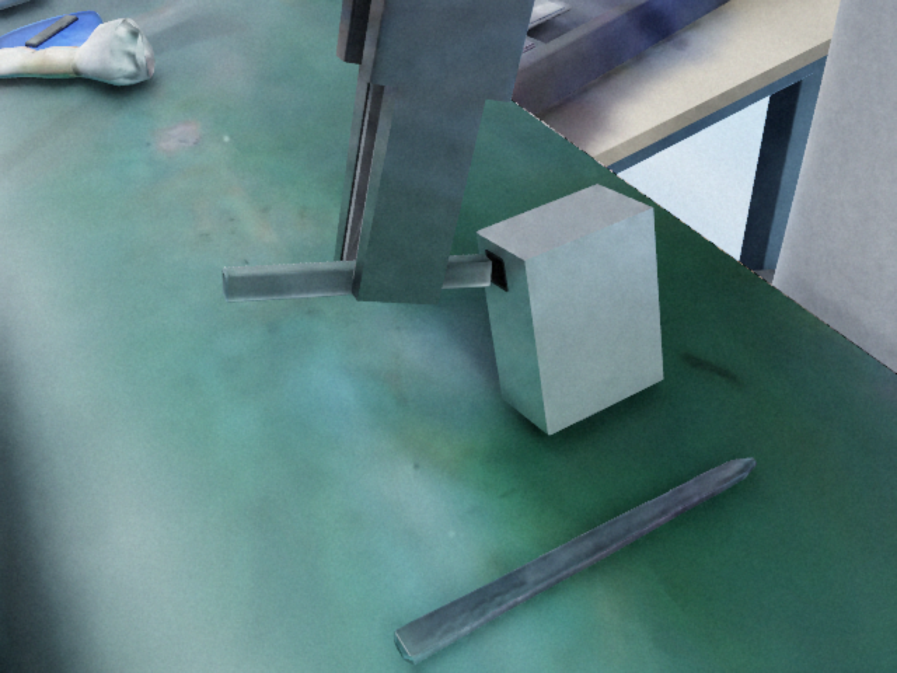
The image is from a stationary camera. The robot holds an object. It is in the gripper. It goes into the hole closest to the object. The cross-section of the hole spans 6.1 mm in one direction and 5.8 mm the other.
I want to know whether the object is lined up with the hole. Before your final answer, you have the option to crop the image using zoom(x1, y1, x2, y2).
zoom(400, 190, 550, 340)
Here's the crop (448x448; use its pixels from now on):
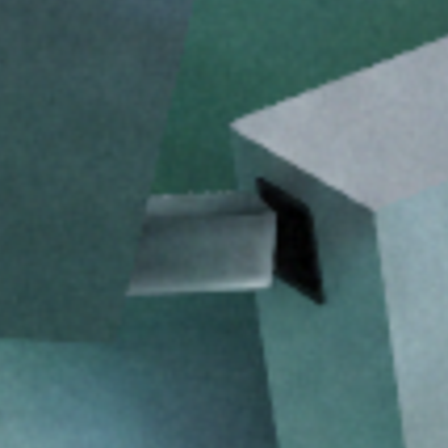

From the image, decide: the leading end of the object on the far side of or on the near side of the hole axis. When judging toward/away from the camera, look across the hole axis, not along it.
Far side

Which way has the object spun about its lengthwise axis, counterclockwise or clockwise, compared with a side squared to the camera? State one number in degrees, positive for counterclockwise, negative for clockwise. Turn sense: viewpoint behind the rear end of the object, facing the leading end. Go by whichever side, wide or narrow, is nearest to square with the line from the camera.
-21

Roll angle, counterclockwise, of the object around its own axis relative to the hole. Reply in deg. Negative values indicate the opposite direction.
2

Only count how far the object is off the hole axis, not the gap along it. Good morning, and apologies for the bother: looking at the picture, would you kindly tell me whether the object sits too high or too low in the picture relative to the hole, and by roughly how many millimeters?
Too high, by 1 mm

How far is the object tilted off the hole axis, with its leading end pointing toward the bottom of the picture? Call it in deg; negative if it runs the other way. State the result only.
18

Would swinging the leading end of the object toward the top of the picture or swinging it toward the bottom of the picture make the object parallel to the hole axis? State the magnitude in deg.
Up, 18°
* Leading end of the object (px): (262, 238)
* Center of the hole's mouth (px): (290, 241)
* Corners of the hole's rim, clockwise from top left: (261, 186), (307, 214), (319, 296), (274, 267)
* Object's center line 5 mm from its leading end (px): (192, 243)
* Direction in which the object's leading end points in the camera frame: [0.94, -0.08, 0.33]
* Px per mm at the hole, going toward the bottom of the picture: 15.1
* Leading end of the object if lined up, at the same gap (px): (276, 246)
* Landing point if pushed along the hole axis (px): (276, 233)
